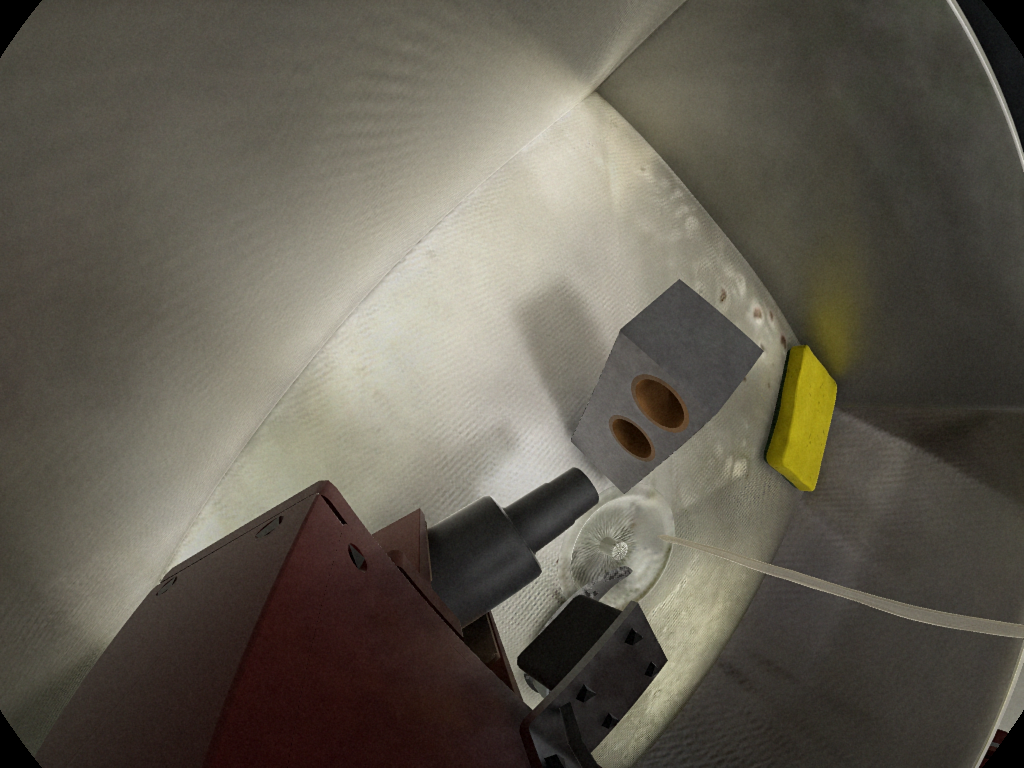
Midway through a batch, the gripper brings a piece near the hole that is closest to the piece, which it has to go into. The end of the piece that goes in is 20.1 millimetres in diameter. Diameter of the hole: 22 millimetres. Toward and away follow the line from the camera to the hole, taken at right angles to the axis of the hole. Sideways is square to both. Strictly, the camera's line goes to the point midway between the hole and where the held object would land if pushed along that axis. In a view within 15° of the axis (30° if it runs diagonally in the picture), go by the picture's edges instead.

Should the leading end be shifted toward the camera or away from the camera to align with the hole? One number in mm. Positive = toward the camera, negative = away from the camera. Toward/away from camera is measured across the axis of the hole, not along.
-8
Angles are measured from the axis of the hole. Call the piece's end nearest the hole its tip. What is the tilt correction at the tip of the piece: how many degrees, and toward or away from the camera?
4.0° away from the camera
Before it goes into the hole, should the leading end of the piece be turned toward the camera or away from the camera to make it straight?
away
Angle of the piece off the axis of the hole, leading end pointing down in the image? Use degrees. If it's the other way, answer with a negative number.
7.8
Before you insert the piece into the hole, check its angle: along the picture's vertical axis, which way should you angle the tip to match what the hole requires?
Up
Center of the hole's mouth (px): (631, 438)
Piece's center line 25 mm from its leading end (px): (533, 521)
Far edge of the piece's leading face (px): (582, 487)
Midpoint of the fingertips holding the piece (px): (429, 570)
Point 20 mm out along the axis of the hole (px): (600, 469)
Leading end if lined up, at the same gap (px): (581, 488)
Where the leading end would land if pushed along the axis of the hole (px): (638, 432)
